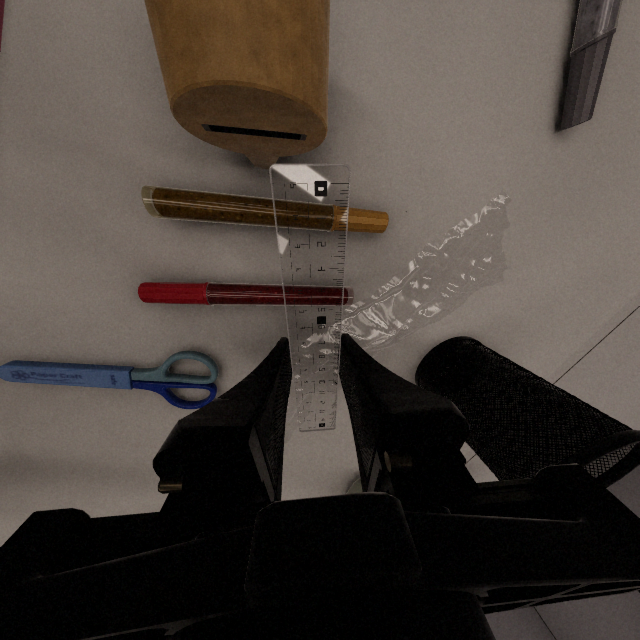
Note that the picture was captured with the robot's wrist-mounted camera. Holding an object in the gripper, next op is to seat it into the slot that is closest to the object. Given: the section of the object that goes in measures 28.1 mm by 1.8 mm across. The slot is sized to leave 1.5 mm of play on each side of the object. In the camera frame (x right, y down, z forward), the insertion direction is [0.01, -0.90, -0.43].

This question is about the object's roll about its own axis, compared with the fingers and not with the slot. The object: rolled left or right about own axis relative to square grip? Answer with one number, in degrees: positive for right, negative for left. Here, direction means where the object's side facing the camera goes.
0

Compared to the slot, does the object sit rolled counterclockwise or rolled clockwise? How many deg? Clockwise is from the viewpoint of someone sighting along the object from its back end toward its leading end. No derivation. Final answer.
counterclockwise, 7 deg

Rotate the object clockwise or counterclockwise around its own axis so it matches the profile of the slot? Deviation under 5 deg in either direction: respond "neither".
clockwise

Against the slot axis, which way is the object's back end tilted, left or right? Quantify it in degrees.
right, 2 deg

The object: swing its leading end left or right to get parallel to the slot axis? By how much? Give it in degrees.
right, 2 deg

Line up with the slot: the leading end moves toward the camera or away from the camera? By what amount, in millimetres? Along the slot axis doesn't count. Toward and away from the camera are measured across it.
away, 11.2 mm

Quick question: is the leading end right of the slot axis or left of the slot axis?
right

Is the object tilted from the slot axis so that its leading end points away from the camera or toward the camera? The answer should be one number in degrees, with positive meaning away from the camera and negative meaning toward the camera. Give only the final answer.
-5

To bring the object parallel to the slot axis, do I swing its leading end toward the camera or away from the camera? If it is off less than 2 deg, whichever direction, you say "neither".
away
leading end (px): [310, 163]
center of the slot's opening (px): [257, 132]
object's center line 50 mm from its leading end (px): [313, 298]
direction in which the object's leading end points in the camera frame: [-0.01, -0.86, -0.51]
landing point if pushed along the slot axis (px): [309, 121]
